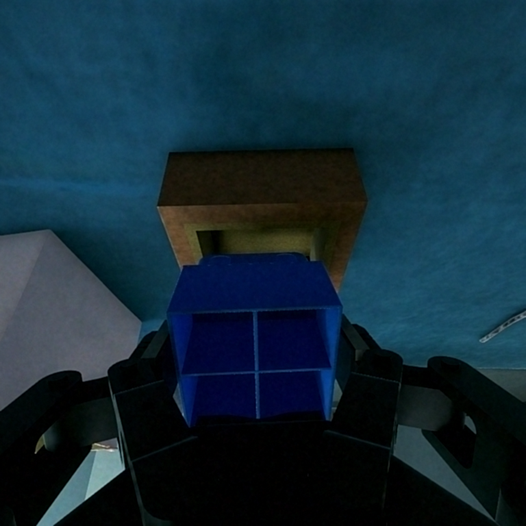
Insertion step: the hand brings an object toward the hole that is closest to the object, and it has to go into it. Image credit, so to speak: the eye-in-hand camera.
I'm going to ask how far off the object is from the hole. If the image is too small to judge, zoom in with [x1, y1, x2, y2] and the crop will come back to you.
[110, 140, 370, 400]
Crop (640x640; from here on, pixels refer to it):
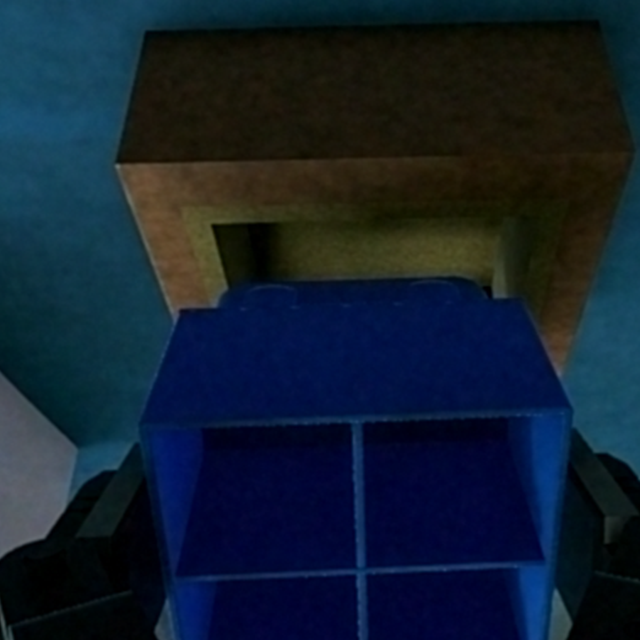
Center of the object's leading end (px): (354, 397)
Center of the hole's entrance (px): (377, 313)
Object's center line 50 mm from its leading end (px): (361, 560)
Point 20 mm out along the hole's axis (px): (379, 386)
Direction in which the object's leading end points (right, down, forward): [-0.05, -0.44, 0.90]
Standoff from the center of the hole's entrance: 23.2 mm
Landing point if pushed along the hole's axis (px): (354, 311)
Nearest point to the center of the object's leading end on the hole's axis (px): (379, 399)
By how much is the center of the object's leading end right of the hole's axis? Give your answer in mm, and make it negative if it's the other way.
-5.5
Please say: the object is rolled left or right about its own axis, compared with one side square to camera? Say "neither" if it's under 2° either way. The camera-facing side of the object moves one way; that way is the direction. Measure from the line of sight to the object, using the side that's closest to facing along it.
neither
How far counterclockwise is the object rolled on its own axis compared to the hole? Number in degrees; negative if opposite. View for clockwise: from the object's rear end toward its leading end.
-1
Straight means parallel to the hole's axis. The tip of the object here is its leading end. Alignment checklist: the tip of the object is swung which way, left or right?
left
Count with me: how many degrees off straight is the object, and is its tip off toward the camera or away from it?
28 degrees, away from the camera.
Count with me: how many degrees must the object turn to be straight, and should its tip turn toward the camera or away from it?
28 degrees, toward the camera.
